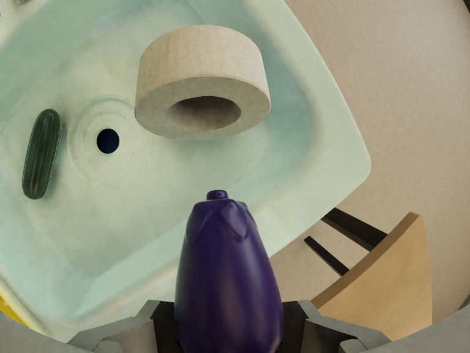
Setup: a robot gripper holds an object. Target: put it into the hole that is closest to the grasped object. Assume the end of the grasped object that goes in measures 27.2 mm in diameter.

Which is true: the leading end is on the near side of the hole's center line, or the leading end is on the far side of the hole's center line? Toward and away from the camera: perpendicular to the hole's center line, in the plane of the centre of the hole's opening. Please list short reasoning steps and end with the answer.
Leading end at (216, 190), hole at (203, 116)
Gap along the axis ≈ 29.5 mm
Pushed straight in, it lands at (210, 112)
Its miss has a component of 3.6 px to the near side
Scale that way ≈ 1.2 px/mm
Offset = 3.6 / 1.2 = 3.0 mm
=> Near side
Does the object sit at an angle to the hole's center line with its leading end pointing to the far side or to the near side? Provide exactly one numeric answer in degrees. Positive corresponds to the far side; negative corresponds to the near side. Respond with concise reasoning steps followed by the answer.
If it were straight, the object would be seen about 81° from end-on
It's seen about 78° from end-on
Its back end leans 81 - 78 = 3° to the near side, so its leading end points to the far side
=> 3
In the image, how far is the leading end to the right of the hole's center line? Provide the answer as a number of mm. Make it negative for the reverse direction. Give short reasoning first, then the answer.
Leading end at (216, 190), hole at (203, 116)
Gap along the axis ≈ 29.5 mm
Pushed straight in, it lands at (210, 112)
Its miss has a component of 7.4 px right
Scale that way ≈ 2.64 px/mm
Offset = 7.4 / 2.64 = 2.8 mm
=> 2.8
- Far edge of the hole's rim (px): (204, 131)
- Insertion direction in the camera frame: [-0.10, -0.97, 0.20]
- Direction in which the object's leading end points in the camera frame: [-0.10, -0.96, 0.26]
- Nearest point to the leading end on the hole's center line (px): (208, 192)
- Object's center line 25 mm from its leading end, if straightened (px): (223, 264)
